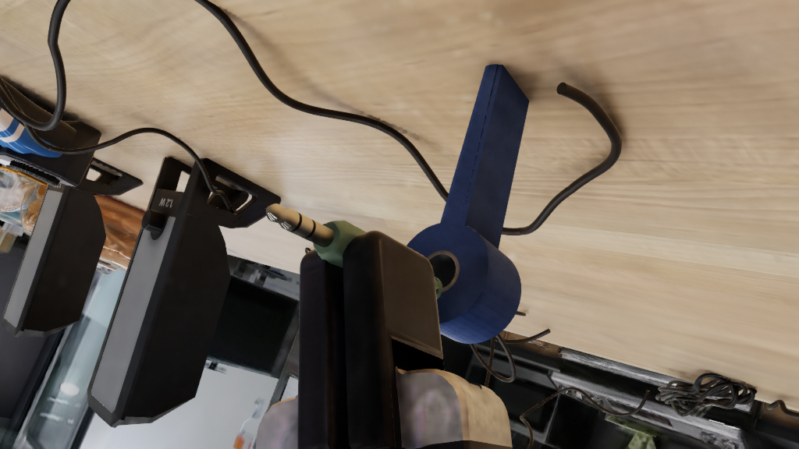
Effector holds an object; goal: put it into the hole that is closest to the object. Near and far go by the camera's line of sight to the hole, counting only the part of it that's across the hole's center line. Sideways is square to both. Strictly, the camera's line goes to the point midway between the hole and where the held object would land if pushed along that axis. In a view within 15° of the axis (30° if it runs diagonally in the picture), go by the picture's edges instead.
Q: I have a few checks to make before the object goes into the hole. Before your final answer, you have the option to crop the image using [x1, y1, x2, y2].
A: [350, 190, 510, 350]
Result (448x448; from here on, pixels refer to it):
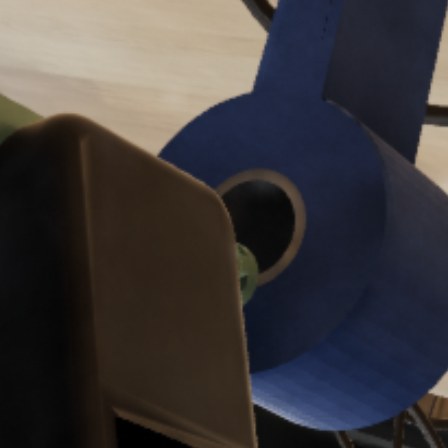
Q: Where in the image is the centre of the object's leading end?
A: [227, 278]
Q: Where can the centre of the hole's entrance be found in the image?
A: [249, 228]
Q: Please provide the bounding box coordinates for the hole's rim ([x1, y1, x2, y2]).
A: [204, 179, 294, 278]
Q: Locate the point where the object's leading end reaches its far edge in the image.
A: [202, 262]
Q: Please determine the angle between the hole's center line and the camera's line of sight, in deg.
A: 34.8°
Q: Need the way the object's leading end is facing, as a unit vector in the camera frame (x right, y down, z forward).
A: [0.55, 0.33, 0.77]
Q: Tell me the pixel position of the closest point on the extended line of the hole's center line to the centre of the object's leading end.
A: [230, 216]
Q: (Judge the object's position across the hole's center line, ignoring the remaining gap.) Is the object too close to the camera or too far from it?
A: Too close
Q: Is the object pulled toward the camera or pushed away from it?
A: pulled
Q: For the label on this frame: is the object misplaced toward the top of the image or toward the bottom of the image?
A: Bottom
